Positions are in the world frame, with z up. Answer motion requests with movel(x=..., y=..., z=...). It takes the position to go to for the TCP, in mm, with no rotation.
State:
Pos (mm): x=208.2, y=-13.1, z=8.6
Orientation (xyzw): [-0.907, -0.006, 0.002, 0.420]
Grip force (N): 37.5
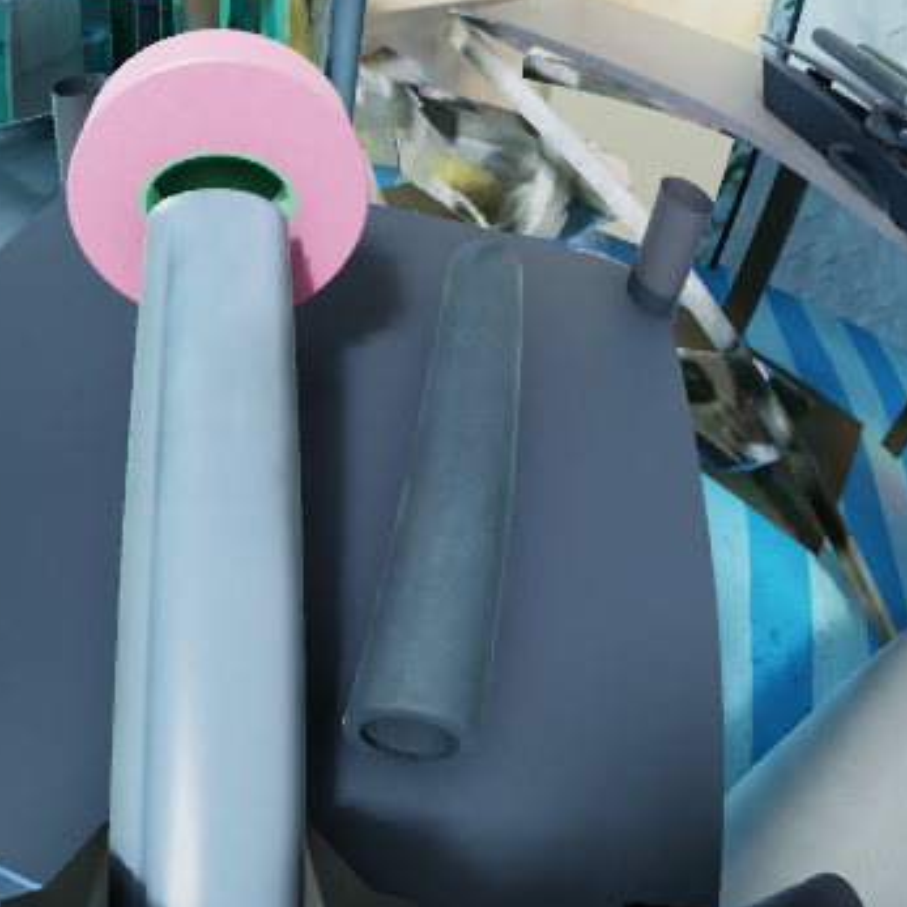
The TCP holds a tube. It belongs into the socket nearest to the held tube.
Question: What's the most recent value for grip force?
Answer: 37.5 N

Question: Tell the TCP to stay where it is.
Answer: movel(x=208.2, y=-13.1, z=8.6)
